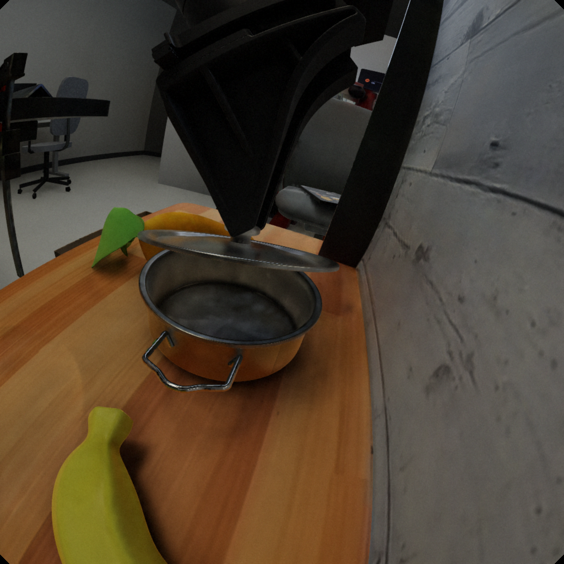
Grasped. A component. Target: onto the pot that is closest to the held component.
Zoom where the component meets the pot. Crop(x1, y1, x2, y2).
crop(90, 120, 430, 460)
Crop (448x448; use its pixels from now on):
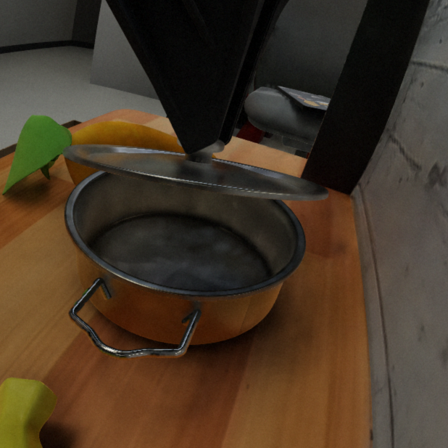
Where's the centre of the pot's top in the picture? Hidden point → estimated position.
(188,209)
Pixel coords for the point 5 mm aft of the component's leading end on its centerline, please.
(198,158)
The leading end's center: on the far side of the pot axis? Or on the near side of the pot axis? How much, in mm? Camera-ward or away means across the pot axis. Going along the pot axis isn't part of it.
near side, 1.6 mm
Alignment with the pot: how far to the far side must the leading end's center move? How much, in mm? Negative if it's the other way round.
1.6
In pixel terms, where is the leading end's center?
(195,171)
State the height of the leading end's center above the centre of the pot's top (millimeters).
17.6 mm
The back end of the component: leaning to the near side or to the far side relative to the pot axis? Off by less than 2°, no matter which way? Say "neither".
far side
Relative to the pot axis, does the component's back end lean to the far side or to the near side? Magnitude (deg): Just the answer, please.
far side, 18°
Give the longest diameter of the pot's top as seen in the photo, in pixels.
246 px
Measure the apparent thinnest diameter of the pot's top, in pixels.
133 px
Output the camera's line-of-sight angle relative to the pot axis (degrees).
60°
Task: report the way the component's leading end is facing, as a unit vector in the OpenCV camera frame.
[-0.19, 0.96, 0.20]
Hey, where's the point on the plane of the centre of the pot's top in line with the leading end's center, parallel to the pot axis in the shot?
(188,211)
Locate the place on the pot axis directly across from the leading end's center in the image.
(195,169)
